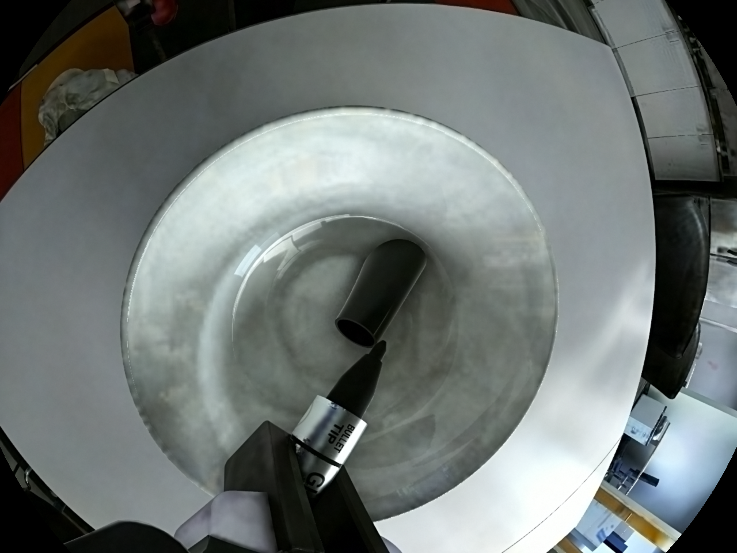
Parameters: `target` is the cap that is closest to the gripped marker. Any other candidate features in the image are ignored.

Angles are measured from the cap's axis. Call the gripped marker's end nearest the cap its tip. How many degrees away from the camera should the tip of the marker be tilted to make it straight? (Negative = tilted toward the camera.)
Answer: 3.7°

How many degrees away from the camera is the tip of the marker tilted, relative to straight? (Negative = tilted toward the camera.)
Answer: -3.7°

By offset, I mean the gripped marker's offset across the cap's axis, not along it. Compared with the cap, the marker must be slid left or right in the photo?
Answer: Left

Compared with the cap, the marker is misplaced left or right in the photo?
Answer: Right

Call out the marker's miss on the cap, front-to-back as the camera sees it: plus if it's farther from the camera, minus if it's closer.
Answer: -8 mm

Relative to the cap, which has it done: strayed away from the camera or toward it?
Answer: toward

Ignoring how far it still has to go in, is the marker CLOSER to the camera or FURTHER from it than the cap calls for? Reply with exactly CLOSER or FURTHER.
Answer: CLOSER
